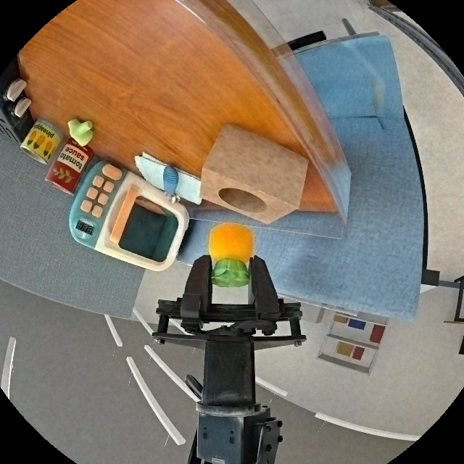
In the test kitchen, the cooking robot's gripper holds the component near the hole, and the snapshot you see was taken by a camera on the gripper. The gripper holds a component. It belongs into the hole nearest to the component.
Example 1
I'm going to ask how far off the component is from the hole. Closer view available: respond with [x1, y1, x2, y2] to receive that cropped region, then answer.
[150, 140, 330, 320]
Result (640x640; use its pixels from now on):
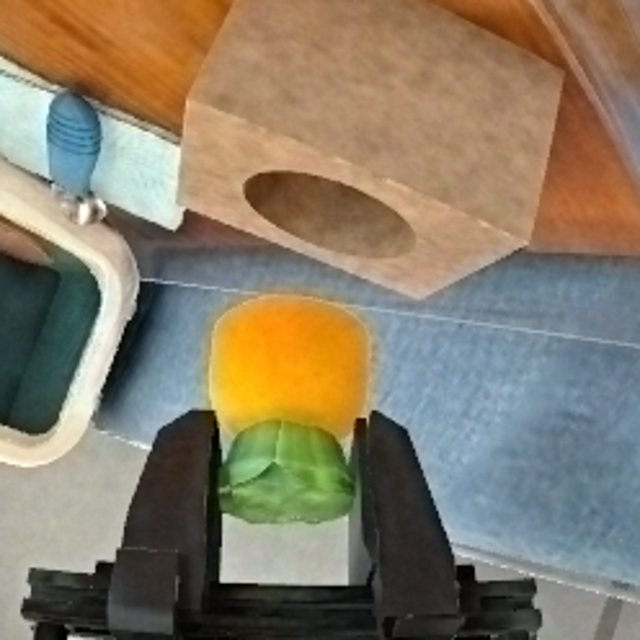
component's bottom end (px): (292, 334)
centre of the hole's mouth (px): (328, 218)
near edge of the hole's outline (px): (340, 182)
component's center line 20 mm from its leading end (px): (287, 412)
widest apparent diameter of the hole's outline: 183 px
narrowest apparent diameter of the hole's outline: 68 px
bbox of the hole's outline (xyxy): [243, 170, 416, 258]
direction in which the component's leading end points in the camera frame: [0.05, -0.87, 0.50]
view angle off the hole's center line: 68°
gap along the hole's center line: 25.8 mm
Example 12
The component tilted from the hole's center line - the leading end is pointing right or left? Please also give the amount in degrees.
14° left
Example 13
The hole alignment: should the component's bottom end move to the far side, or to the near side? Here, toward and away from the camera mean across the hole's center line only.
near side
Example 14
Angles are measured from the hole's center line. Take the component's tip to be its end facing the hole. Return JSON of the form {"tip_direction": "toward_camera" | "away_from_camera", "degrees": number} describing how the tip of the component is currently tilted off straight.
{"tip_direction": "away_from_camera", "degrees": 19}
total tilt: 23°
